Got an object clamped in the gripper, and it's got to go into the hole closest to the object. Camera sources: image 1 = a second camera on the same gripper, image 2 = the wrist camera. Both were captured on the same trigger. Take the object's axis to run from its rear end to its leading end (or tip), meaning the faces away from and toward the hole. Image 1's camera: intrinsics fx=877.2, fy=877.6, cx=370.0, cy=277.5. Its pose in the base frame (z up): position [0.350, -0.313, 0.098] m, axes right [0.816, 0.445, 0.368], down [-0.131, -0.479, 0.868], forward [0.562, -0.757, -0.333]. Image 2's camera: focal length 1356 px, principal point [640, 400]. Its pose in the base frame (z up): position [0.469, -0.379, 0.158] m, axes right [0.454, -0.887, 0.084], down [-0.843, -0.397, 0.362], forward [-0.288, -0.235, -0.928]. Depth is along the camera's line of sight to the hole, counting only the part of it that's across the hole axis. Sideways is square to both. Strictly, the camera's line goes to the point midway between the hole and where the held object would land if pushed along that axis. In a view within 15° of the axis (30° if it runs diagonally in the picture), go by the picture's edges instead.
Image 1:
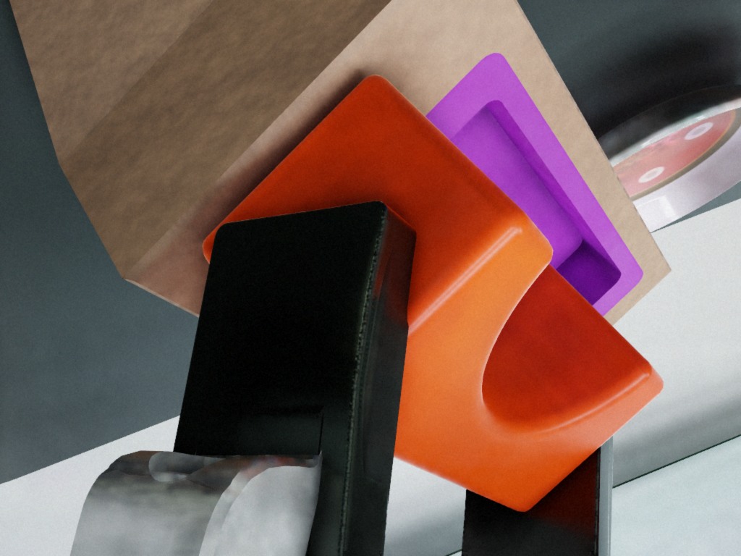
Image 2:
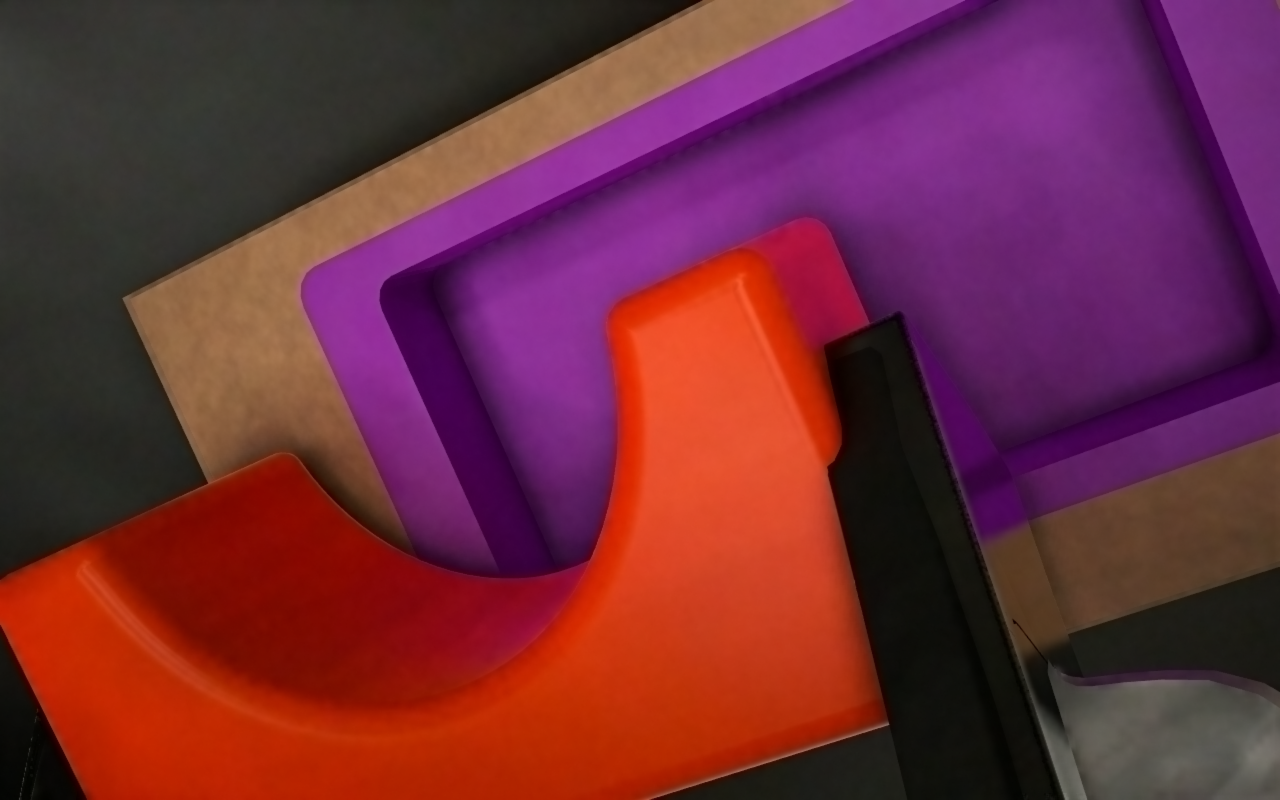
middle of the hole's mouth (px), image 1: [494, 276]
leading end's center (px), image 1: [401, 256]
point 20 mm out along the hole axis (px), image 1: [572, 357]
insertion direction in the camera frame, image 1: [-0.51, -0.62, 0.60]
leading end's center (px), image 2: [562, 517]
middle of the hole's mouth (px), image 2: [800, 324]
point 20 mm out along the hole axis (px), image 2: [753, 363]
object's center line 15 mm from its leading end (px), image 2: [497, 574]
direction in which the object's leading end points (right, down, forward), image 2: [0.26, -0.20, 0.95]
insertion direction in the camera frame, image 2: [0.26, -0.18, 0.95]
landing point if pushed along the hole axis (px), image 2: [569, 511]
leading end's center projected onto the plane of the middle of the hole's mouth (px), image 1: [393, 247]
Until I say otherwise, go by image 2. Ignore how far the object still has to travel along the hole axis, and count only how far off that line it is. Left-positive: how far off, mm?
19.5 mm
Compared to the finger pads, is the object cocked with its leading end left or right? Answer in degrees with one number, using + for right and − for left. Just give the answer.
-1
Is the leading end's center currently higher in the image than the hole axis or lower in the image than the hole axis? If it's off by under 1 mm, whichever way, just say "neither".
lower
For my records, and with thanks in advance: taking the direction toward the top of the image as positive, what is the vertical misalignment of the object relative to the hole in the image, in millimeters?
-16.8 mm
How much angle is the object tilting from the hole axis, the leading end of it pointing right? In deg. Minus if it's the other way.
0
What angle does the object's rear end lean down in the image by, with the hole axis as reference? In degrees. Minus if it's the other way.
1
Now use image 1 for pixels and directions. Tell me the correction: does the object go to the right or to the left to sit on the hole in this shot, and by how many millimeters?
To the right, 8.3 millimeters
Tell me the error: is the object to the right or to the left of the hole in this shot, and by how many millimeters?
To the left, 8.3 millimeters
